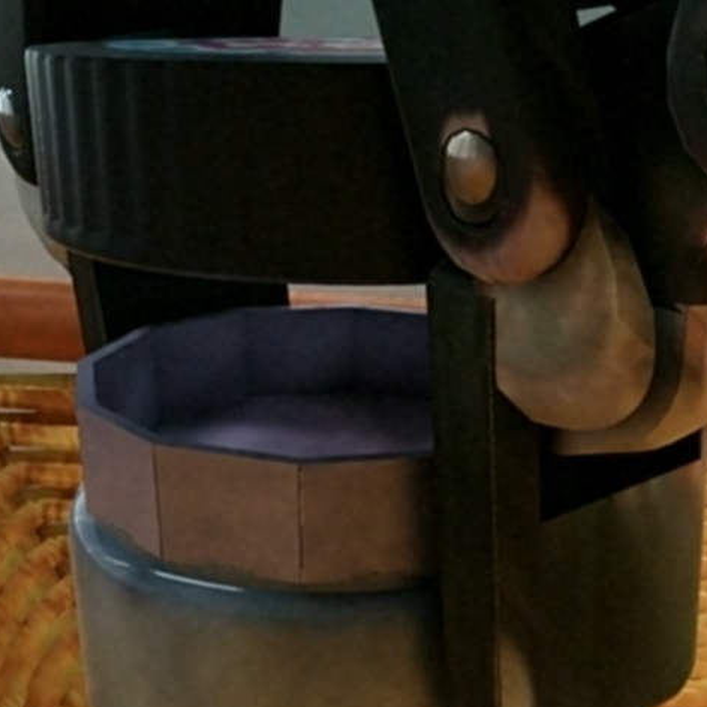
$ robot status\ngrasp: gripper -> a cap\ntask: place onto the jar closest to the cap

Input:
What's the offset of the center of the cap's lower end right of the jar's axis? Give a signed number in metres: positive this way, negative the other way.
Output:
0.0022
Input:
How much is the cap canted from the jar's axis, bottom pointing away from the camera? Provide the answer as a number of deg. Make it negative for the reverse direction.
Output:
-2.1
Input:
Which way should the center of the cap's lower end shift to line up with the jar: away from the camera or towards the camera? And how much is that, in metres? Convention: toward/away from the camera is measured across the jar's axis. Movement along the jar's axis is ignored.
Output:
0.0012 m towards
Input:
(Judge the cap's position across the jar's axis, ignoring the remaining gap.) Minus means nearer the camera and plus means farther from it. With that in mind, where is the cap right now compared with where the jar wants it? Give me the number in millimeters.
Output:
+1.2 mm
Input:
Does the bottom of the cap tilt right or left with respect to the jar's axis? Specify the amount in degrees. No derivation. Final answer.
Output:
0.2° right
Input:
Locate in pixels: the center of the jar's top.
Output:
[330, 367]
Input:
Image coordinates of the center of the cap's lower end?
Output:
[357, 223]
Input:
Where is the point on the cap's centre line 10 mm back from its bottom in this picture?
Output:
[358, 94]
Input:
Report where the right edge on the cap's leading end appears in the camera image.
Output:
[664, 224]
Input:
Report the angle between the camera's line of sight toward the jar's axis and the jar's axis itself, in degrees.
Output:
72.6
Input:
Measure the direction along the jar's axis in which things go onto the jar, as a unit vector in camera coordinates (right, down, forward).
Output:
[-0.01, 0.87, 0.49]
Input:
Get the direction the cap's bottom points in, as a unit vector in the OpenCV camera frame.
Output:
[0.00, 0.89, 0.46]
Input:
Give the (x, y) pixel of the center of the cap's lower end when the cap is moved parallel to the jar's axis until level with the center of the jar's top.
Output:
[355, 364]
